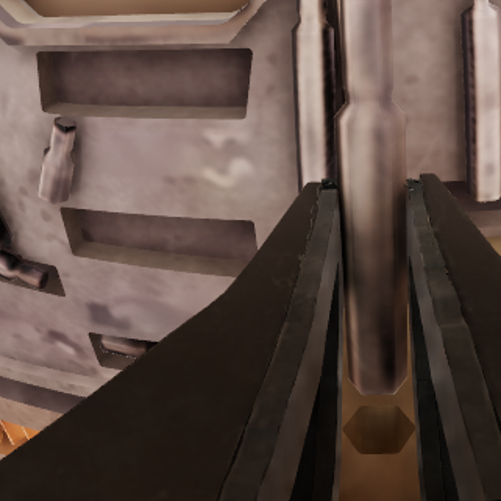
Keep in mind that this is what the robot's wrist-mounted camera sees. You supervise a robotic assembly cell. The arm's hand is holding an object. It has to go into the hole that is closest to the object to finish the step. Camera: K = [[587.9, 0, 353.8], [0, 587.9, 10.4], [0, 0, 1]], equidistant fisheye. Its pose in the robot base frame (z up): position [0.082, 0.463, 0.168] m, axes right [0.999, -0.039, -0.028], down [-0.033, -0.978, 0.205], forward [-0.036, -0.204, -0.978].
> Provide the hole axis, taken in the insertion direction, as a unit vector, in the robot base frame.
[0.00, -1.00, 0.00]

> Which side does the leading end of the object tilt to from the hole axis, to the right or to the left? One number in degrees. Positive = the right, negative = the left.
0

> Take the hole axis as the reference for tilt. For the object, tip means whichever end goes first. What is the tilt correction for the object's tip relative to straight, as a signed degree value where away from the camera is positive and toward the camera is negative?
+6°

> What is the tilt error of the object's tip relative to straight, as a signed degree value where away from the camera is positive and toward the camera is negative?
-6°

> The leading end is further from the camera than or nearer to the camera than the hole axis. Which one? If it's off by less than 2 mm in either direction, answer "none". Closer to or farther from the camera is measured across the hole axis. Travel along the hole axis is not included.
none

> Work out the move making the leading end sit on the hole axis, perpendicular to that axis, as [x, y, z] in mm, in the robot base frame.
[-0.1, 0.0, -0.3]

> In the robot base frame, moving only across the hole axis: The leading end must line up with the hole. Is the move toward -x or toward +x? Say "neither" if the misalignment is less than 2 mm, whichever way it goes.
neither

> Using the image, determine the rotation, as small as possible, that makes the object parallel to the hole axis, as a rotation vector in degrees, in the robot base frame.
[6, 0, 0]

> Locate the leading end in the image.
(378, 381)

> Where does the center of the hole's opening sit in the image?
(379, 428)

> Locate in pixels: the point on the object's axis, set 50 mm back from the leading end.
(370, 140)

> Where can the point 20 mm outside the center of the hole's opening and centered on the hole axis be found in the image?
(377, 367)

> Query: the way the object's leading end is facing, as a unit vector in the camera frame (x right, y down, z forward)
[0.04, 0.99, 0.10]

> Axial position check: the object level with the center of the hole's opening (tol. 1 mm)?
no

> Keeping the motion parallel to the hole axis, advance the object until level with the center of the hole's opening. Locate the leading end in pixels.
(379, 429)

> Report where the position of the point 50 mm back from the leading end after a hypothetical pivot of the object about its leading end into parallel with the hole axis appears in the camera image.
(371, 153)
